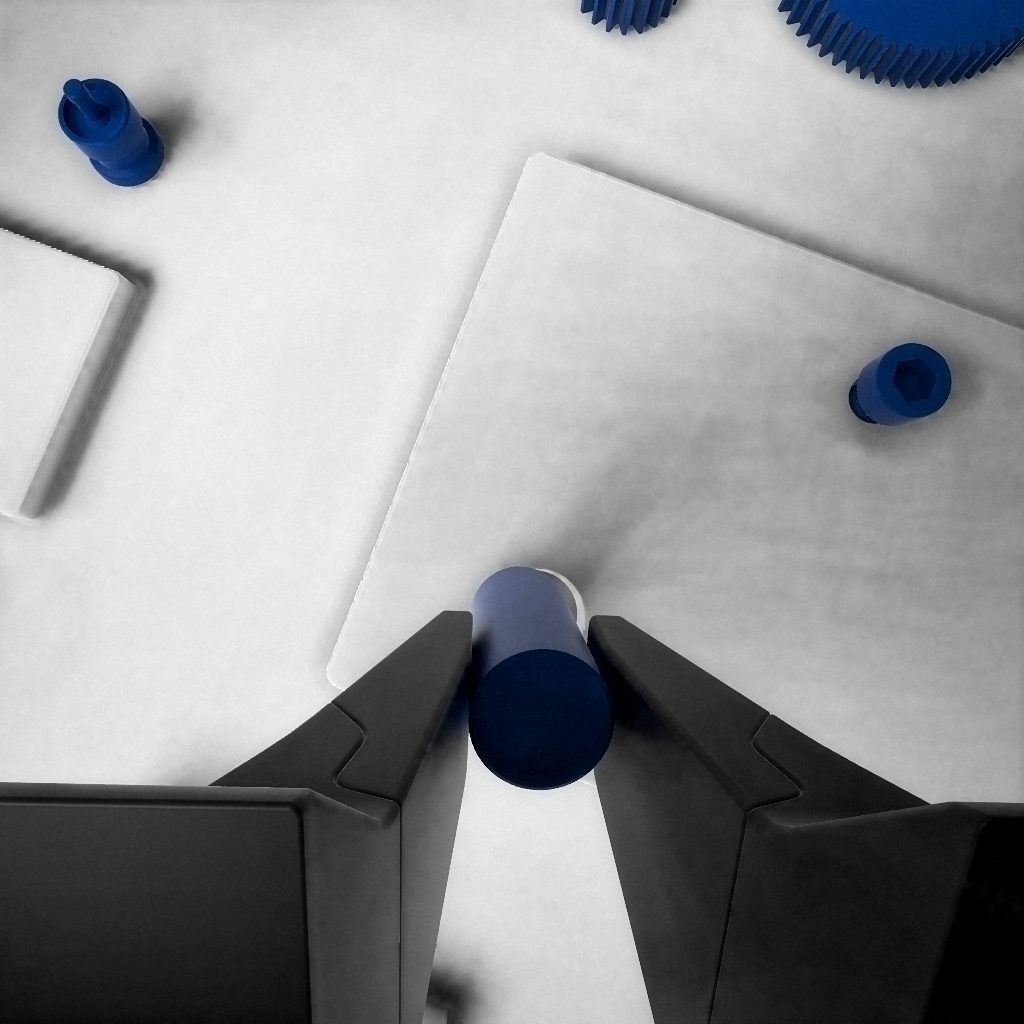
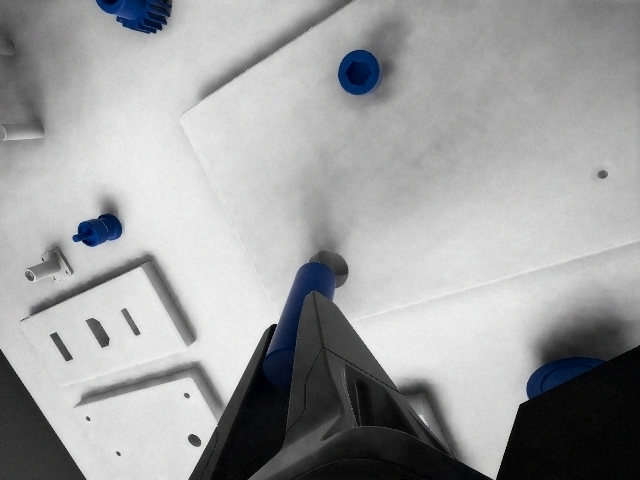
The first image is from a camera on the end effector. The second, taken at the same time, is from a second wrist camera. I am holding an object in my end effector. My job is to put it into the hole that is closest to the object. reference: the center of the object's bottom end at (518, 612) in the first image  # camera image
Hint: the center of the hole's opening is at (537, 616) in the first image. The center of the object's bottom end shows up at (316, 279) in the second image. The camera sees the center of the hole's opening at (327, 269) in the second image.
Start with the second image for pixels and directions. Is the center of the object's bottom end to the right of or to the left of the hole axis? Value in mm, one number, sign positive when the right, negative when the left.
-3.0
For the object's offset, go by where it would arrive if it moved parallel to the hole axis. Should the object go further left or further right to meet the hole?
right
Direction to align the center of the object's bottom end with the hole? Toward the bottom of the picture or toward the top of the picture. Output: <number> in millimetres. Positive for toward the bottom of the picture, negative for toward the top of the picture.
-1.9
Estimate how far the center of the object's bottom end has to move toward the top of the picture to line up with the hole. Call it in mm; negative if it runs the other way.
+1.9
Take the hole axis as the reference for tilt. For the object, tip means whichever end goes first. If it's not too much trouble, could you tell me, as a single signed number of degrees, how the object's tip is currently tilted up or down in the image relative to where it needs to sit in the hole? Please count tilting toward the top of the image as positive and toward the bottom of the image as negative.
+6.9°
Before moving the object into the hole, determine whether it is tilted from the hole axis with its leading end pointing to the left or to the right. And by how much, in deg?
Left, 9.8°
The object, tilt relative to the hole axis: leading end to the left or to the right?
Left
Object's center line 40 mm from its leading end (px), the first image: (536, 693)
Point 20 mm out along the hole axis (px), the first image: (543, 621)
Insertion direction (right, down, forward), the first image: [-0.01, 0.09, 1.00]
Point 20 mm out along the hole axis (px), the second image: (311, 291)
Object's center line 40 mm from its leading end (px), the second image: (296, 349)
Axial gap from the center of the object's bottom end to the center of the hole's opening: 6.4 mm
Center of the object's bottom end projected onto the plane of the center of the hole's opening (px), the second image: (320, 273)
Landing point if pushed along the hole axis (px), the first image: (517, 611)
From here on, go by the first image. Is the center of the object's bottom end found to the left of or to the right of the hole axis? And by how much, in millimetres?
Left, 3.4 mm
